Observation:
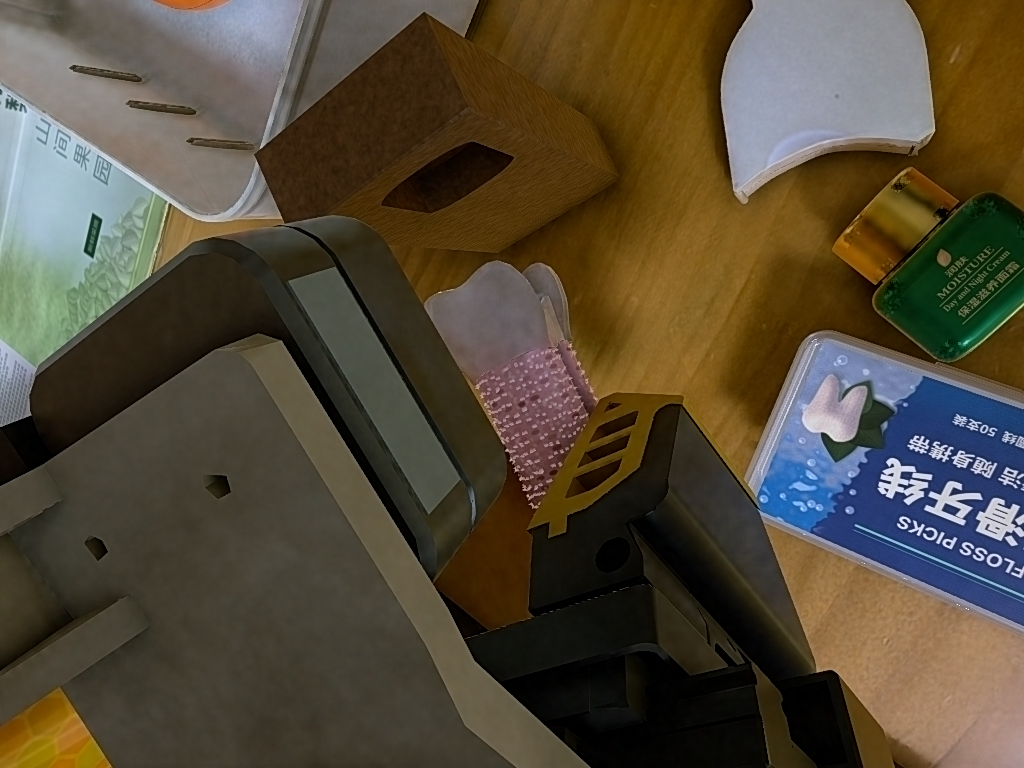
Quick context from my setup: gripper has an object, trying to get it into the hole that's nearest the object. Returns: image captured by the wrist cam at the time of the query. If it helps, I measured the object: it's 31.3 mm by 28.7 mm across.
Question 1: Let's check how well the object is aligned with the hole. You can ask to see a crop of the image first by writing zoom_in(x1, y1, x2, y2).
zoom_in(220, 60, 780, 620)
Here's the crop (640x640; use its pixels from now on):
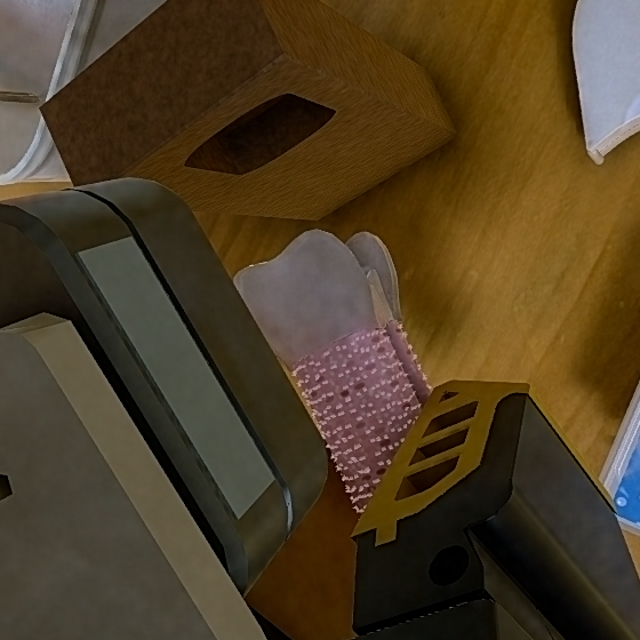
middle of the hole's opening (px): x=262, y=137
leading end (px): x=302, y=250
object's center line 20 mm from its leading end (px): x=340, y=332
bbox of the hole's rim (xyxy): [185, 94, 333, 174]
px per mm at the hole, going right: 4.5
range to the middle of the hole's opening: 18.7 cm
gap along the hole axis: 27.4 mm
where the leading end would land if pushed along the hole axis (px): x=251, y=139

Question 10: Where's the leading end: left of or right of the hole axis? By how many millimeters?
2.4 mm left

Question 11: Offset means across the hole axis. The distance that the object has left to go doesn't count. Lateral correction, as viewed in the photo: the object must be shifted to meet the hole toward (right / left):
Right

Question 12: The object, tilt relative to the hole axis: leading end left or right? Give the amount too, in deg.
0°

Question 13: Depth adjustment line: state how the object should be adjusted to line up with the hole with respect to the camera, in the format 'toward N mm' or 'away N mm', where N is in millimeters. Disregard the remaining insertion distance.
away 2.0 mm

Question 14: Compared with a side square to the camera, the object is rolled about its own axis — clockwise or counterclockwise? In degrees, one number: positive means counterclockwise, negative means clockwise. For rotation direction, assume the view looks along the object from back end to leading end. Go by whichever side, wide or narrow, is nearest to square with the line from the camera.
23
